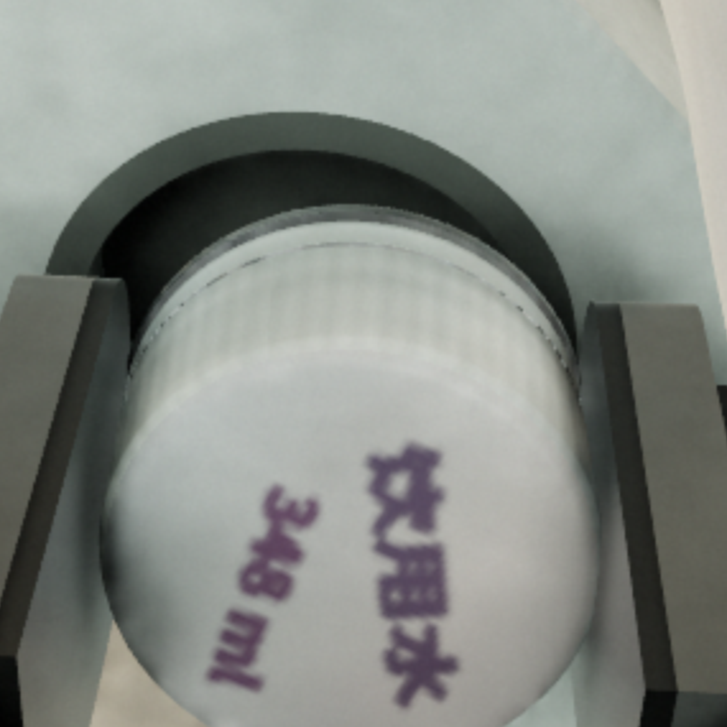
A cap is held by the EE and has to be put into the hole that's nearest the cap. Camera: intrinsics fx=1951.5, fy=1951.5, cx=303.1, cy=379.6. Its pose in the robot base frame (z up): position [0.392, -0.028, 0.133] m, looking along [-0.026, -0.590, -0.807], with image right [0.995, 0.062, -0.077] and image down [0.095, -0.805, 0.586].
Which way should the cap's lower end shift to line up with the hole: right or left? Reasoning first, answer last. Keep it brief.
Leading end at [351, 418], hole at [305, 351]
Gap along the axis ≈ 9.6 mm
Pushed straight in, it lands at [359, 338]
Its miss has a component of 51.9 px right
Scale that way ≈ 13.87 px/mm
Offset = 51.9 / 13.87 = 3.7 mm
Answer: left

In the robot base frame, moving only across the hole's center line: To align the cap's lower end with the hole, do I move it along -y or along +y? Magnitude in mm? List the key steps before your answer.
Move right ≈ -3.7 mm, along [1.00, -0.02, 0.00]
Move farther from the camera ≈ 1.7 mm, along [-0.02, -1.00, 0.00]
y: -3.7 × -0.02 + 1.7 × -1.0 = -1.6 mm
Answer: -y, 1.6 mm

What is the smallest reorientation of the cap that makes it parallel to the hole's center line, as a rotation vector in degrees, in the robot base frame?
[9, 0, 0]

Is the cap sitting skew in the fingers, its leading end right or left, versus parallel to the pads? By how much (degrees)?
0°

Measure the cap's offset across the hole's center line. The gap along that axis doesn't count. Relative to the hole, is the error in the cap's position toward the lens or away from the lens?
Toward the lens

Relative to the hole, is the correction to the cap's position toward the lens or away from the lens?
Away from the lens

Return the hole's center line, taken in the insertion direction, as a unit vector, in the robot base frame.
[0.00, 0.00, -1.00]

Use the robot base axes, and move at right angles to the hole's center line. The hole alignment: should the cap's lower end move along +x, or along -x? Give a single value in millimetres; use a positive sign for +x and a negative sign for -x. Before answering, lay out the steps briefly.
Move right ≈ -3.7 mm, along [1.00, -0.02, 0.00]
Move farther from the camera ≈ 1.7 mm, along [-0.02, -1.00, 0.00]
x: -3.7 × 1.0 + 1.7 × -0.02 = -3.7 mm
Answer: -3.7

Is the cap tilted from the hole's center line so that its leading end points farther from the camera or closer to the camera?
farther

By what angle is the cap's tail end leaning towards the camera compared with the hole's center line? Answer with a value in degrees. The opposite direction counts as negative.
9
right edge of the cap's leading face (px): [581, 444]
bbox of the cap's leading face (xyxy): [122, 204, 584, 611]
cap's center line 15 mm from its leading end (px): [342, 534]
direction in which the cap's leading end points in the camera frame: [0.06, -0.45, 0.89]
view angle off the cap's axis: 28°
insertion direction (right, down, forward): [0.08, -0.59, 0.81]
